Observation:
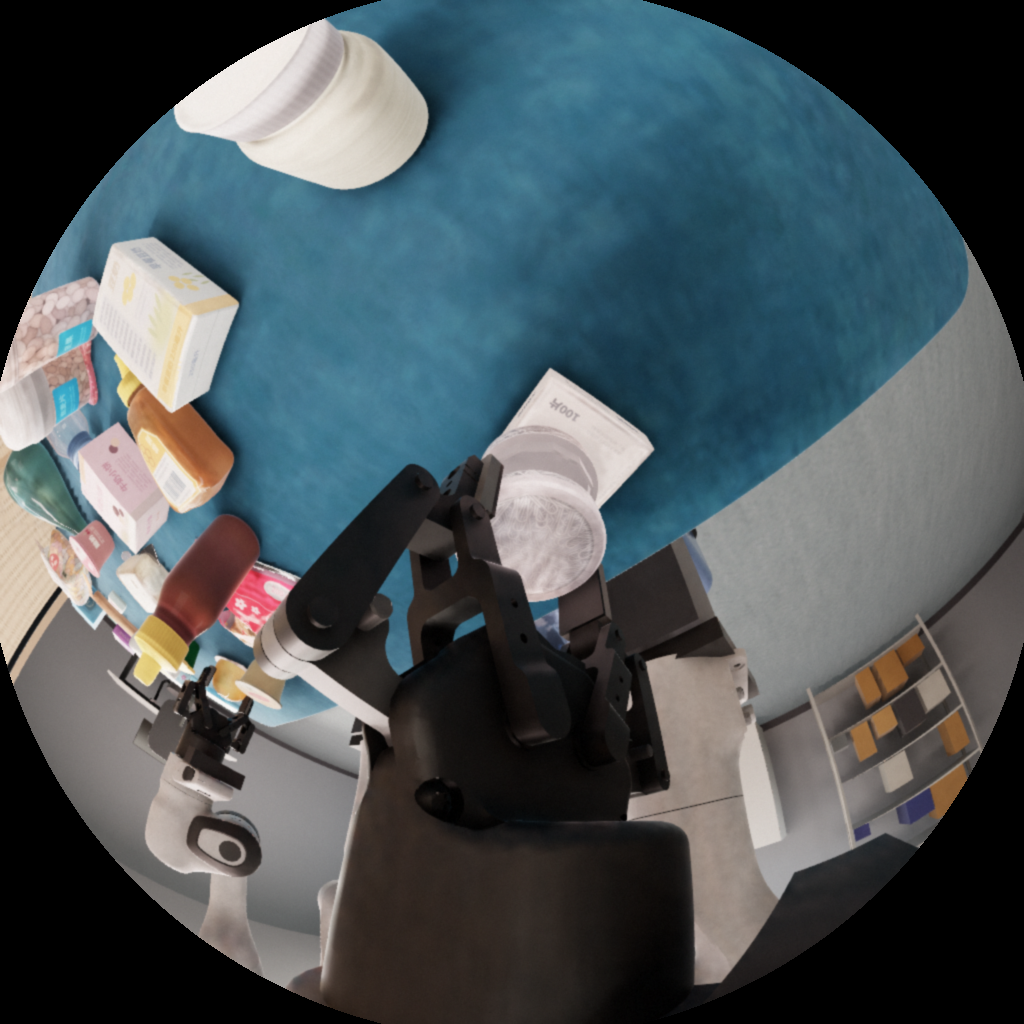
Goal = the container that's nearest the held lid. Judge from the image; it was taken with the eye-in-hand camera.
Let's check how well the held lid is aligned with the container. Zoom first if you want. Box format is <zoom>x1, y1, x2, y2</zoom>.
<zoom>400, 380, 650, 630</zoom>
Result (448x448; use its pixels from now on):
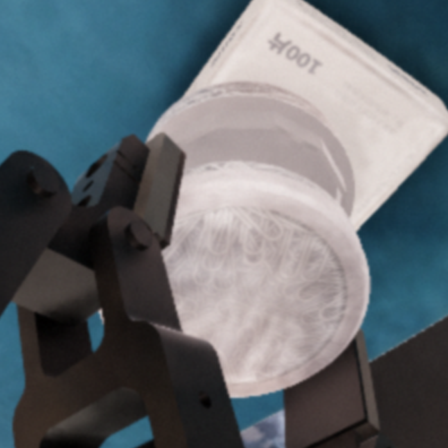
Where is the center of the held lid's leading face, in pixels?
(232, 279)
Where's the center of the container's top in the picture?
(243, 215)
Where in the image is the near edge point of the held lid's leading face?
(233, 160)
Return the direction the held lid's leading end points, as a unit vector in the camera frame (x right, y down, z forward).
[0.01, -0.53, 0.84]
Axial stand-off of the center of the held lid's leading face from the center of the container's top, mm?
25.5 mm
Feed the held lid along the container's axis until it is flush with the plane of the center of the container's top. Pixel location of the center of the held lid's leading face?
(234, 218)
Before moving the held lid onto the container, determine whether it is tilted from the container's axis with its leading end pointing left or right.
Left
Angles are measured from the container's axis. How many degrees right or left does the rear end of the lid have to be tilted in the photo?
3° left.
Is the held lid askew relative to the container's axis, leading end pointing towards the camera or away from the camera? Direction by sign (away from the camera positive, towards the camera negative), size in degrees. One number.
4
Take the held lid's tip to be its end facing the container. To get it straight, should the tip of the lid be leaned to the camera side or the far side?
Lean it 4° to the camera side.
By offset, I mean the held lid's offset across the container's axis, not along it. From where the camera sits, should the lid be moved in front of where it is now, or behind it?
in front
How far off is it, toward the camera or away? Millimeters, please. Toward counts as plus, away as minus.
-1.2 mm
